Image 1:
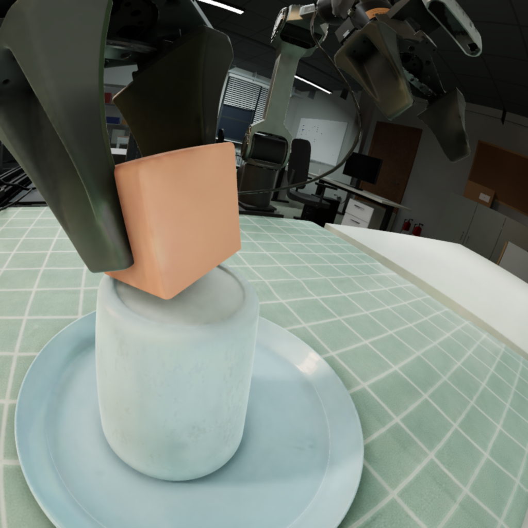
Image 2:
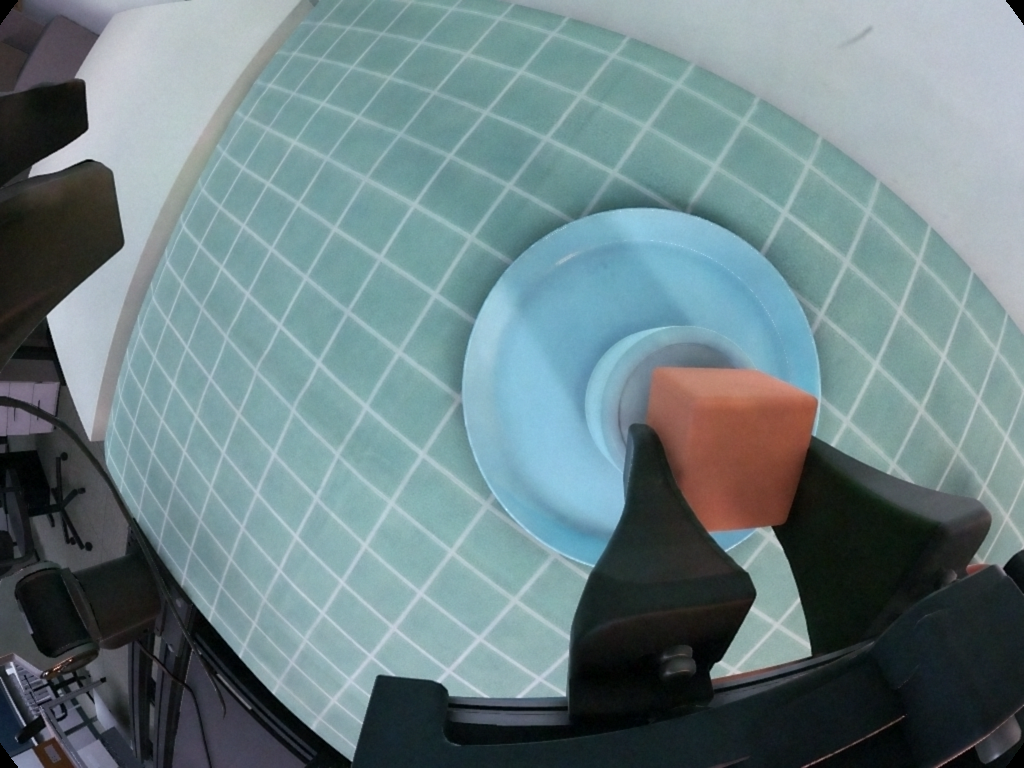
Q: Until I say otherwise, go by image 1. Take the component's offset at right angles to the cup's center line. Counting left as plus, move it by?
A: -3.6 mm
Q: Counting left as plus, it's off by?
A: 3.6 mm
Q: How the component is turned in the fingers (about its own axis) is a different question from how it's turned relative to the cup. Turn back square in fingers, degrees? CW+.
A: -5°
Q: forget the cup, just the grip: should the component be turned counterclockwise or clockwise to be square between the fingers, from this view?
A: counterclockwise
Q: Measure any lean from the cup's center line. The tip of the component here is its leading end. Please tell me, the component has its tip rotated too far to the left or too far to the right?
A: Too far to the right.
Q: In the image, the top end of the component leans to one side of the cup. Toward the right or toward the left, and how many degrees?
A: Toward the left, 17°
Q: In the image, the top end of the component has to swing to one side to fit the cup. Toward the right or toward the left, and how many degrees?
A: Toward the right, 17°
